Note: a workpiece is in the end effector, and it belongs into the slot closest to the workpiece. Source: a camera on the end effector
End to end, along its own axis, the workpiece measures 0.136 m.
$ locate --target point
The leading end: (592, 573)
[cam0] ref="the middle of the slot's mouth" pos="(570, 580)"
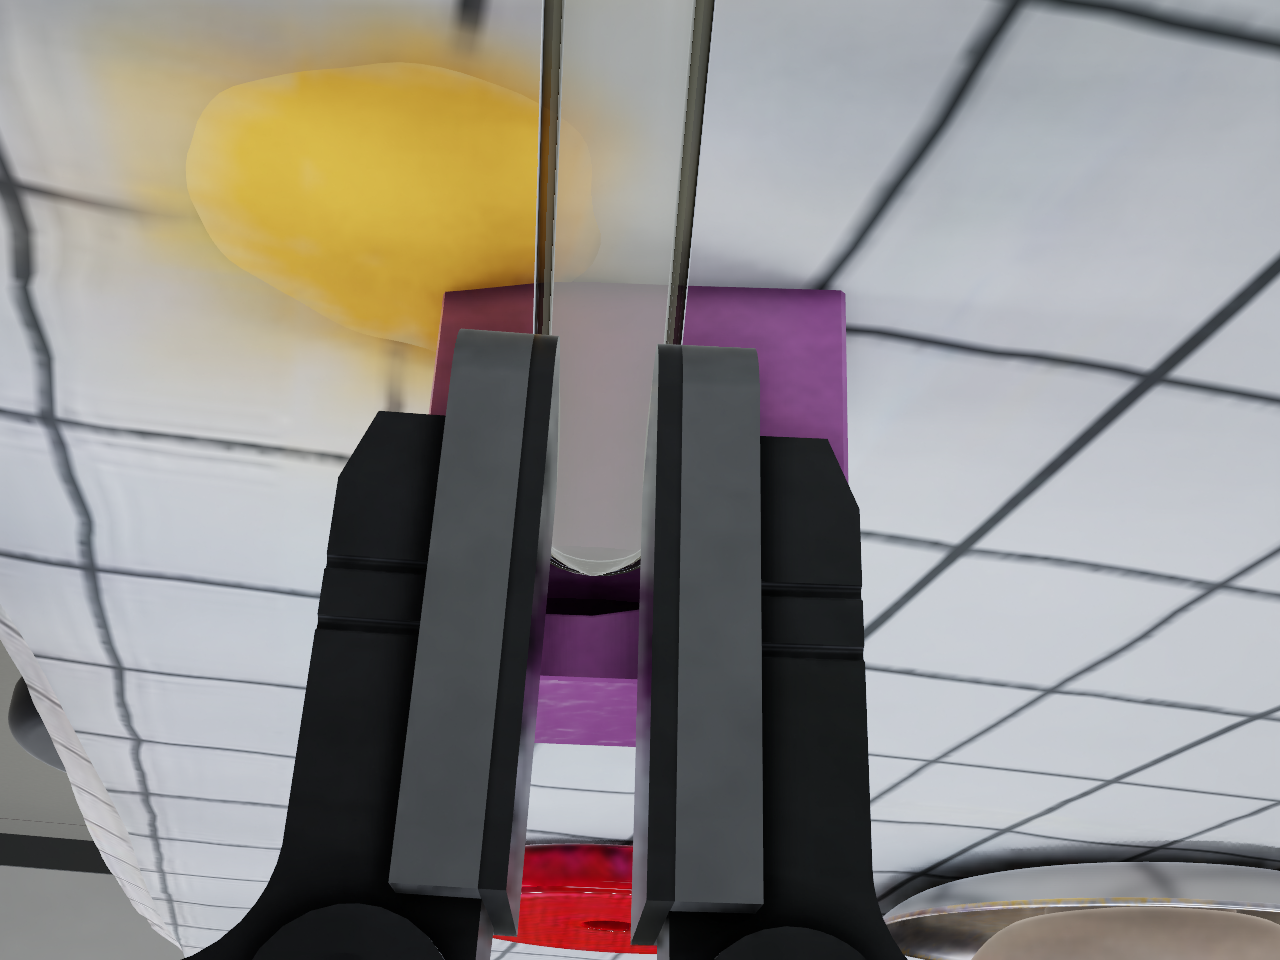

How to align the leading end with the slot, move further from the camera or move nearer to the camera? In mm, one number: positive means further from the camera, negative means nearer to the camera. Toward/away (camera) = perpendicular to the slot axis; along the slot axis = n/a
0.7
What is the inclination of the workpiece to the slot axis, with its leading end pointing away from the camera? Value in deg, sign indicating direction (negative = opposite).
-11
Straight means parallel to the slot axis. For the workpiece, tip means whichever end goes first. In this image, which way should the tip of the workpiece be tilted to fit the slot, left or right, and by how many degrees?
Right, 6 degrees
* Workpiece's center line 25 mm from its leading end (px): (605, 377)
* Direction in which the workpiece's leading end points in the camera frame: [-0.06, 0.62, 0.79]
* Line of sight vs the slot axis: 22°
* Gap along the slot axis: 2.5 mm
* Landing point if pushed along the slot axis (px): (593, 584)
